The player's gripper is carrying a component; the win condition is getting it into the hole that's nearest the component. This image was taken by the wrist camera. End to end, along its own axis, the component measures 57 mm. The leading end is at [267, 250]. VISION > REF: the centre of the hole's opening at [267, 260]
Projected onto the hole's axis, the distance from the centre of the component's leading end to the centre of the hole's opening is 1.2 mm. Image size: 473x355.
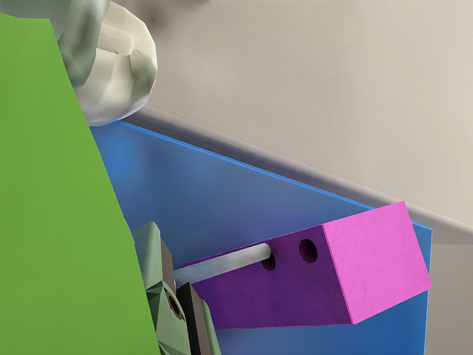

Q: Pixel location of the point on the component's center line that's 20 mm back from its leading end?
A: [221, 264]

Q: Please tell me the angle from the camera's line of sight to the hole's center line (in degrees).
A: 54°

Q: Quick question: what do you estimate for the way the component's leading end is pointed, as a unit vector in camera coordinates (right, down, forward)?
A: [0.82, -0.16, 0.56]

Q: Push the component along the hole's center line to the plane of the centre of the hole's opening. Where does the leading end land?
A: [269, 249]

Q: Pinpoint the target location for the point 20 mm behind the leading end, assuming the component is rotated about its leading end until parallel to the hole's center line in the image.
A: [222, 263]

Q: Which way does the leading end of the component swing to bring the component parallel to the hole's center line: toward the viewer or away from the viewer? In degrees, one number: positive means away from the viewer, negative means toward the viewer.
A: 1

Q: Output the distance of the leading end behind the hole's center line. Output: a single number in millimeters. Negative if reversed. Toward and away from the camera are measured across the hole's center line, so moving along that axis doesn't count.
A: -3
